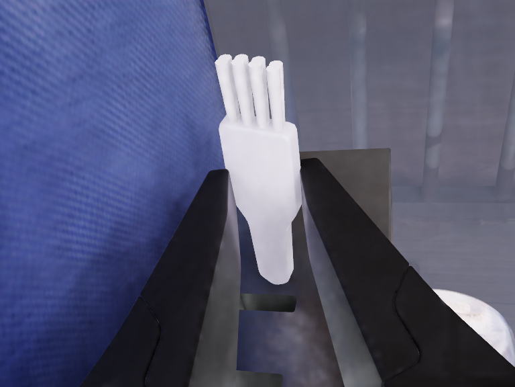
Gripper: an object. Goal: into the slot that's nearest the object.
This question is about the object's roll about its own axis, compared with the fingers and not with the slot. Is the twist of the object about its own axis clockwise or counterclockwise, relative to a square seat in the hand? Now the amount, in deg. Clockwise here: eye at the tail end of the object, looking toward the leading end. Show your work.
Across its leading end, its midline runs from [268, 275] to [287, 281]
Square in the fingers, that would run from [267, 279] to [287, 277]
So it's rolled about 26° clockwise
Answer: 26 deg clockwise
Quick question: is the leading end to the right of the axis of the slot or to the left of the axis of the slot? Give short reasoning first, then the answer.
Leading end at [277, 278], slot at [265, 302]
Gap along the axis ≈ 8.9 mm
Pushed straight in, it lands at [283, 300]
Its miss has a component of 17.3 px right
Scale that way ≈ 3.74 px/mm
Offset = 17.3 / 3.74 = 4.6 mm
Answer: Right
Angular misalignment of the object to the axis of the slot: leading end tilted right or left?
Left
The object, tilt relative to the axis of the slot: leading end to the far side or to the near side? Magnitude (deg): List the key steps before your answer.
If it were straight, the object would be seen about 42° from end-on
It's seen about 35° from end-on
Its tail end leans 42 - 35 = 7° to the near side, so its leading end points to the far side
Answer: 7 deg to the far side
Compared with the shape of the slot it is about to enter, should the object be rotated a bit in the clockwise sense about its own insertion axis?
No
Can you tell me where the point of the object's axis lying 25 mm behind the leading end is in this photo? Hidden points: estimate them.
[268, 212]
